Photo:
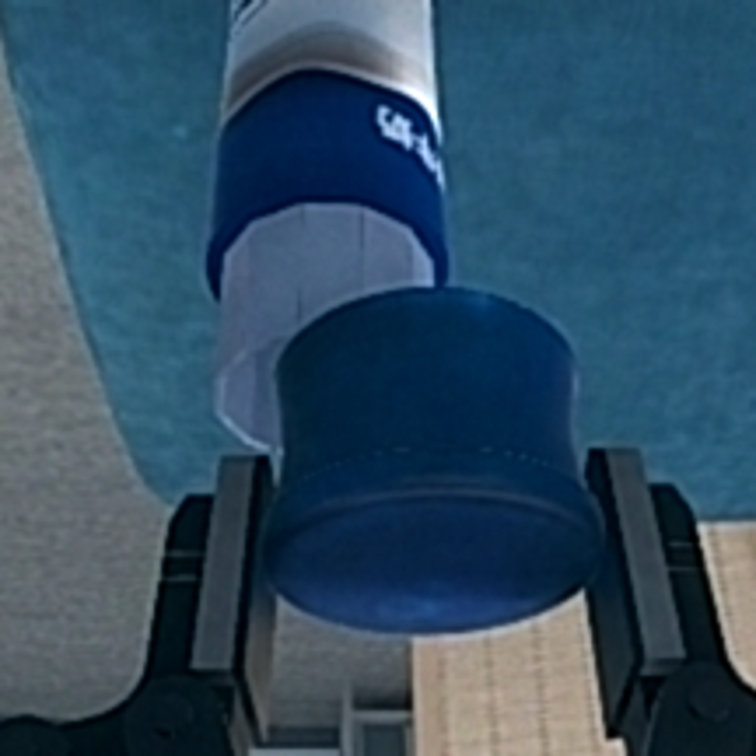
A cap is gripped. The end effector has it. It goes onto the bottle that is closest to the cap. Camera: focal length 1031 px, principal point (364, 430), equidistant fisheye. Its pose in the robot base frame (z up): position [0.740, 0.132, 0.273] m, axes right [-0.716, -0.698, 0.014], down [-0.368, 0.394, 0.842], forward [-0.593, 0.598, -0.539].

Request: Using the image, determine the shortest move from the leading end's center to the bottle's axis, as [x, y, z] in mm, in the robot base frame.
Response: [-0.4, 23.2, 0.0]
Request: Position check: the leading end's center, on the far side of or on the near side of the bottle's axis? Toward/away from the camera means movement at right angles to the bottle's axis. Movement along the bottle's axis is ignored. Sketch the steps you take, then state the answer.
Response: Leading end at (425, 385), bottle at (326, 401)
Gap along the axis ≈ 8.6 mm
Pushed straight on, it lands at (423, 340)
Its miss has a component of 58.7 px to the near side
Scale that way ≈ 3.55 px/mm
Offset = 58.7 / 3.55 = 16.5 mm
Answer: Near side
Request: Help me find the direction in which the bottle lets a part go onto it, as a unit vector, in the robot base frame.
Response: [0.00, 0.00, -1.00]
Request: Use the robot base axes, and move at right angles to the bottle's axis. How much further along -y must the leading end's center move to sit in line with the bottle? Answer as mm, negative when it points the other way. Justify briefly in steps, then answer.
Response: Move right ≈ -16.2 mm, along [-0.70, -0.71, 0.00]
Move to the far side ≈ 16.5 mm, along [-0.71, 0.70, 0.00]
y: -16.2 × -0.71 + 16.5 × 0.7 = 23.1 mm
Answer: -23.1
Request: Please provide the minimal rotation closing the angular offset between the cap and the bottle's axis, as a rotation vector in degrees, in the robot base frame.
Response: [0, -1, 0]
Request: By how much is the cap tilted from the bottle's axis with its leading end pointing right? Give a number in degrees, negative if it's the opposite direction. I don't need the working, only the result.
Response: +1
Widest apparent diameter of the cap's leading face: 303 px
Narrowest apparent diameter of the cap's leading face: 179 px
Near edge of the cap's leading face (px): (430, 284)
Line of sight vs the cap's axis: 54 degrees
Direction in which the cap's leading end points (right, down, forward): [0.00, -0.84, 0.55]
